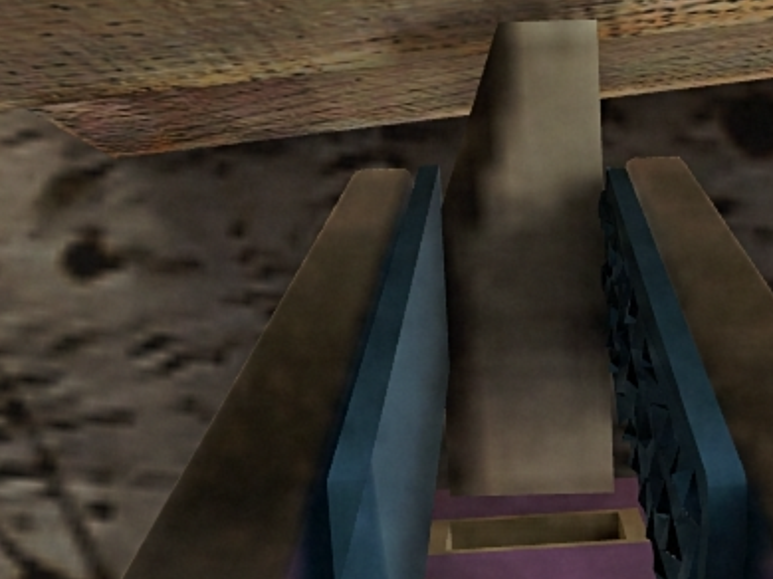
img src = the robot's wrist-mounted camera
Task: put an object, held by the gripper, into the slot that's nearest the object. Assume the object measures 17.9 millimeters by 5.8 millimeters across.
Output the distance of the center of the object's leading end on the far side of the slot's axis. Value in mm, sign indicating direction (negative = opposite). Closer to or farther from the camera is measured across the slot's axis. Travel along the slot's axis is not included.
+0.7
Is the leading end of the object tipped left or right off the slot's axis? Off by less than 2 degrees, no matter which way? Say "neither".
neither
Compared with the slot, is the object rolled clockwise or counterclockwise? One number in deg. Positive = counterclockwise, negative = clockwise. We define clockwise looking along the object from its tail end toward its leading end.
-1
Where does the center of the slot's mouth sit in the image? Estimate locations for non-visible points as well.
(534, 530)
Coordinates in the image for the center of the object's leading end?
(531, 485)
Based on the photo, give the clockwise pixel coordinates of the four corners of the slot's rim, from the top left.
(450, 522), (618, 512), (626, 539), (445, 550)
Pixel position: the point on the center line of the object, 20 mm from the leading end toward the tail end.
(524, 309)
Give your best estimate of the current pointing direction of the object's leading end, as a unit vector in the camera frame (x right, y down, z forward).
[0.04, 0.98, 0.18]
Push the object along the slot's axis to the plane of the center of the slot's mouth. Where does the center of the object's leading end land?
(534, 528)
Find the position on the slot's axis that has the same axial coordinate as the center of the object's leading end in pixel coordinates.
(532, 487)
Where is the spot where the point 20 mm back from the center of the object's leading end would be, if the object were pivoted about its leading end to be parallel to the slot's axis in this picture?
(520, 309)
